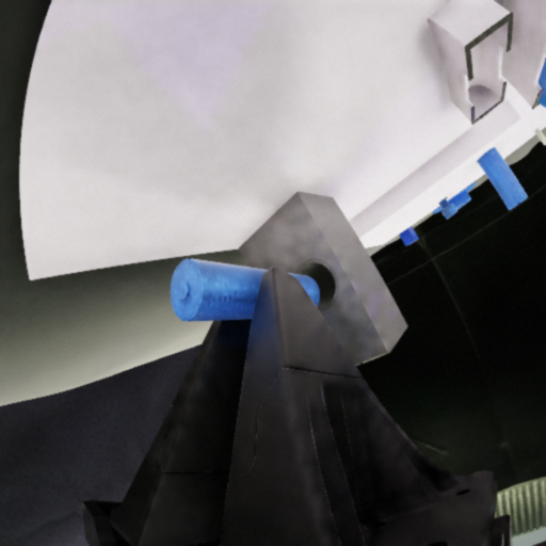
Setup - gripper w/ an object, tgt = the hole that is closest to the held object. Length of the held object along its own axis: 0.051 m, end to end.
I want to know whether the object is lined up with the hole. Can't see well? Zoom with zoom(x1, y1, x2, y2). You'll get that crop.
zoom(190, 190, 410, 410)
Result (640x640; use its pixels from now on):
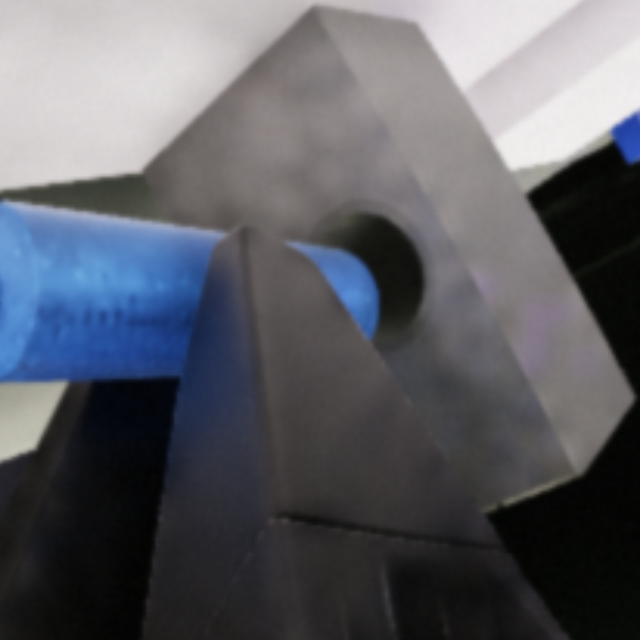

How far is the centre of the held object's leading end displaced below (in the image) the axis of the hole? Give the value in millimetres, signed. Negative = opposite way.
+2.0

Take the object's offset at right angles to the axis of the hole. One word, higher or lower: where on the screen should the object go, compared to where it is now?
higher

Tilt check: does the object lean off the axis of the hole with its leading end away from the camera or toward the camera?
Away

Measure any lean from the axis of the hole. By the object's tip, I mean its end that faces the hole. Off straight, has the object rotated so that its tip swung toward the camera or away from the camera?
Away from the camera

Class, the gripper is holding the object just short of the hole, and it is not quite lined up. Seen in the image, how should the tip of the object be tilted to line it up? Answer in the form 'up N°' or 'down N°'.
up 12°

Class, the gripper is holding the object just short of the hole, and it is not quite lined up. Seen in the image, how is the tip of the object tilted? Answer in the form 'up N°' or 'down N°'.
down 12°

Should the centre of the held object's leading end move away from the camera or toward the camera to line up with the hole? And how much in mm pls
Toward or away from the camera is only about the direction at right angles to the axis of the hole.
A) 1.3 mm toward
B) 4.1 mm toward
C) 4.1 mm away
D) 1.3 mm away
B

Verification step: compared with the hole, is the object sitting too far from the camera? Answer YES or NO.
YES

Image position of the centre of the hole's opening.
(366, 278)

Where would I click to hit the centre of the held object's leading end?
(331, 307)

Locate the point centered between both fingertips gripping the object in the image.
(202, 279)

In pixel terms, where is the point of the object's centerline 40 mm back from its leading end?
(79, 297)

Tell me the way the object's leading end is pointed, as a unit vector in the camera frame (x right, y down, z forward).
[0.63, 0.09, 0.77]

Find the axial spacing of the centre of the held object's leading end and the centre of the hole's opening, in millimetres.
3.4 mm

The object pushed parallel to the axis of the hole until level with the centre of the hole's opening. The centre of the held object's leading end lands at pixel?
(346, 302)

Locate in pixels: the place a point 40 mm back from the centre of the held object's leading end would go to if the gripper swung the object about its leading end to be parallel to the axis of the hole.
(81, 400)
